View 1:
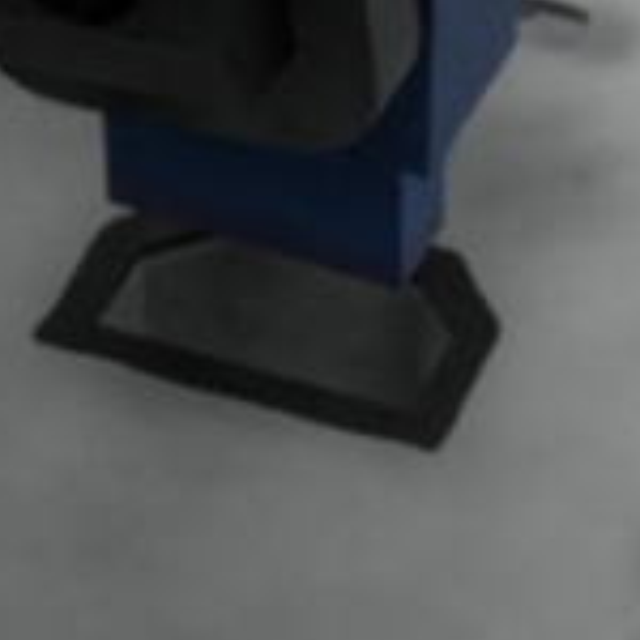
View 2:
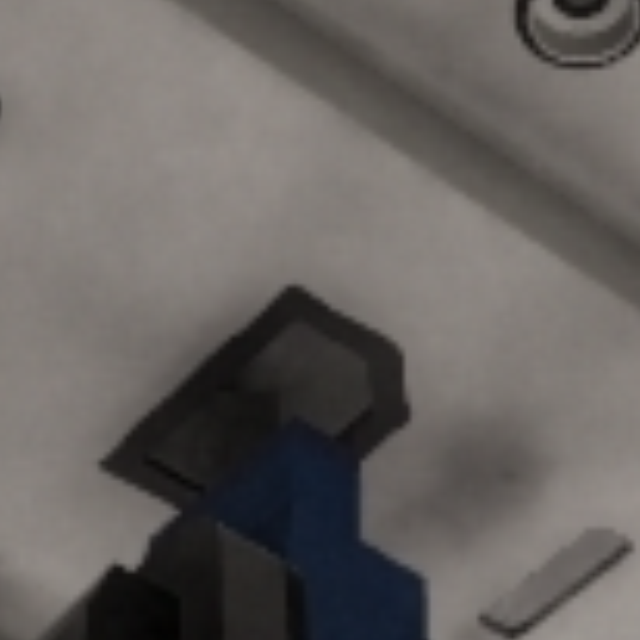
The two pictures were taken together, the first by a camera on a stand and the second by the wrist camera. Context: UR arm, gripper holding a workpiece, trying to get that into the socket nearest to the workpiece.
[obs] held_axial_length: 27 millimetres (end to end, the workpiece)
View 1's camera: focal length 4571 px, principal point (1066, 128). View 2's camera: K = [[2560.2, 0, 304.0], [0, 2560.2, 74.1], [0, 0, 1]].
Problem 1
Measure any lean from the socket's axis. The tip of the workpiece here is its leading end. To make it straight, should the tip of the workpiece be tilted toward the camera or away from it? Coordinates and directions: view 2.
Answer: The tip should be tilted 2° away from the camera.

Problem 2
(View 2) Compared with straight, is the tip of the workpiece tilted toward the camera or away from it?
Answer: The tip is tilted 2° toward the camera.

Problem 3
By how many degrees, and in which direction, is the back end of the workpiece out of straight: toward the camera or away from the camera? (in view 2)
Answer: 2°, away from the camera
